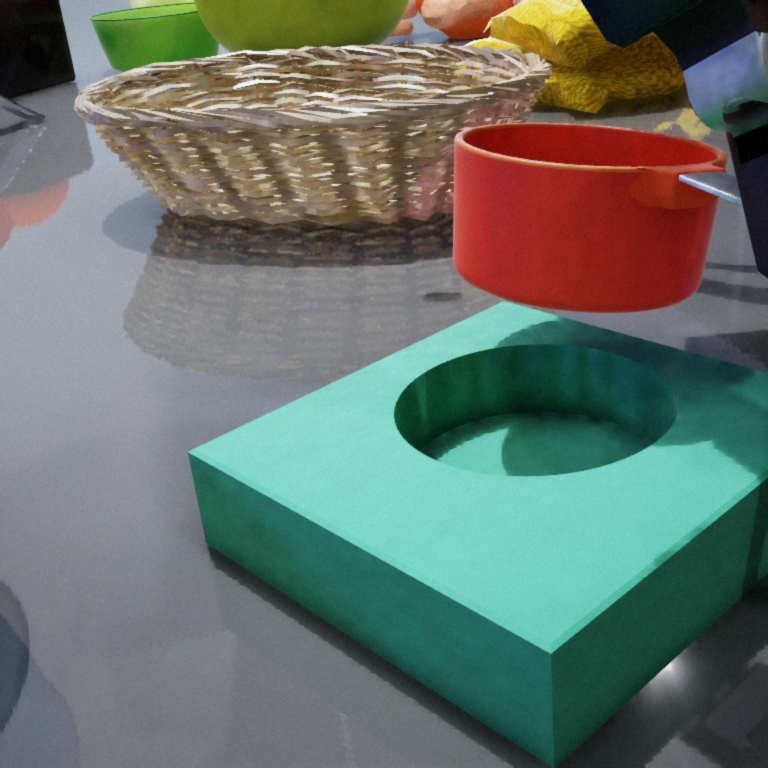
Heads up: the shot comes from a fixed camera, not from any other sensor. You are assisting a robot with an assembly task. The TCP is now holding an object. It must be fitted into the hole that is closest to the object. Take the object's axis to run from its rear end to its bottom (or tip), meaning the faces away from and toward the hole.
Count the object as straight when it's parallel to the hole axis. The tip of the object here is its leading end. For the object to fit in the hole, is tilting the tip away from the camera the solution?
Yes
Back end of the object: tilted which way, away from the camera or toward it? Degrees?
Away from the camera, 5°
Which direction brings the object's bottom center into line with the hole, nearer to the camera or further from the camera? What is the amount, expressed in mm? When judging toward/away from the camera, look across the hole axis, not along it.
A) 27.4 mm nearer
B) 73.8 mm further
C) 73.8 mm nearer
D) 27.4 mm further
A
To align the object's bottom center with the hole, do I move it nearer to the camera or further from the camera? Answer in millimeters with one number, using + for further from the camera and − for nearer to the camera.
-27.4
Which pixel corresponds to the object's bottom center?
[572, 277]
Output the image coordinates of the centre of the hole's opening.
[532, 402]
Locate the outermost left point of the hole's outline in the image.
[392, 405]
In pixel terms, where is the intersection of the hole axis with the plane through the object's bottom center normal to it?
[529, 323]
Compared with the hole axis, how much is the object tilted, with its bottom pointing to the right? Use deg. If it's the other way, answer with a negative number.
-7
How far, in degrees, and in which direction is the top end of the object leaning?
7° to the right
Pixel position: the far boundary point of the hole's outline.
[533, 344]
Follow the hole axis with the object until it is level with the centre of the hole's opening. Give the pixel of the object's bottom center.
[573, 351]
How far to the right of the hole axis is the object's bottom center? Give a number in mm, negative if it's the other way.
10.1
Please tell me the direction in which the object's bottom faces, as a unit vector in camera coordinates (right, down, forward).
[-0.04, 0.92, 0.38]
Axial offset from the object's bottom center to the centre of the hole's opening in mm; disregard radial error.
19.9 mm
